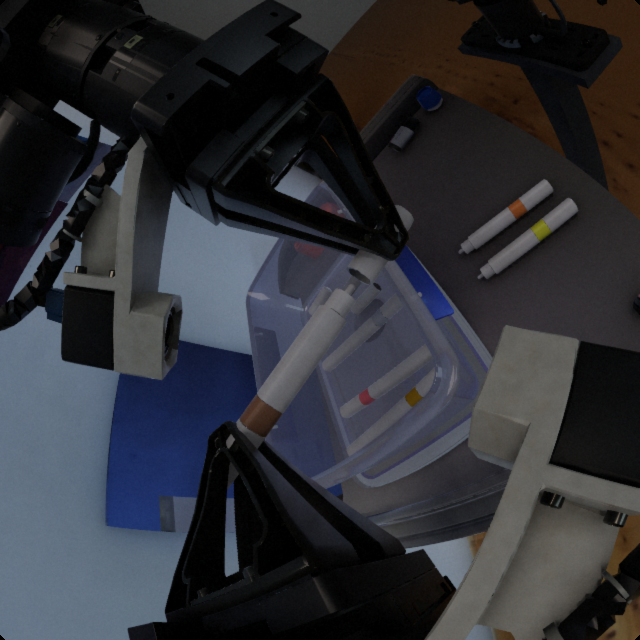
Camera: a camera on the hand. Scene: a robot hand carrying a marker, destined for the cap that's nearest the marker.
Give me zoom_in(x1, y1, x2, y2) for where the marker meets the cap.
zoom_in(260, 240, 390, 370)
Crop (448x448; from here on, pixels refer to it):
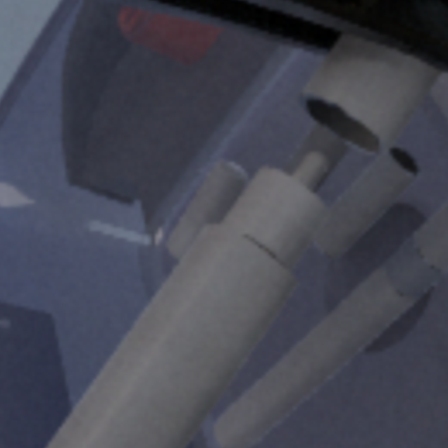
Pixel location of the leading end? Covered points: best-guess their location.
(322, 154)
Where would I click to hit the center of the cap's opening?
(342, 125)
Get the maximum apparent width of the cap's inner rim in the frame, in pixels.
88 px
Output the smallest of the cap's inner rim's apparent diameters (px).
22 px
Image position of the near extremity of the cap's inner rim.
(349, 115)
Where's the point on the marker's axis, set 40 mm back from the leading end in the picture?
(133, 421)
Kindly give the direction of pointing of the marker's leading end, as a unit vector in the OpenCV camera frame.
[0.57, -0.80, 0.18]
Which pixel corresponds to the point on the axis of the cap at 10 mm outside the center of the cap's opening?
(297, 190)
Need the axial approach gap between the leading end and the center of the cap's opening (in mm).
4.5 mm
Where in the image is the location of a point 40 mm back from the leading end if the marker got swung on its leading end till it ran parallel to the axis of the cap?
(136, 422)
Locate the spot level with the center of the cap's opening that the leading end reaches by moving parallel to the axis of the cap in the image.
(342, 125)
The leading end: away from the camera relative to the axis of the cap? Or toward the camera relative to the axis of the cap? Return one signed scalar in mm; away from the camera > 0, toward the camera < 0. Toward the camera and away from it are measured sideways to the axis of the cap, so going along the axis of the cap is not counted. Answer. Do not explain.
0.0
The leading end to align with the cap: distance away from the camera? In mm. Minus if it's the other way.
0.0
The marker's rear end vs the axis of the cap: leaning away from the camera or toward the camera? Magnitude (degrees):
Toward, 6 degrees
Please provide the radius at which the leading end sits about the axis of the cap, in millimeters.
0.1 mm
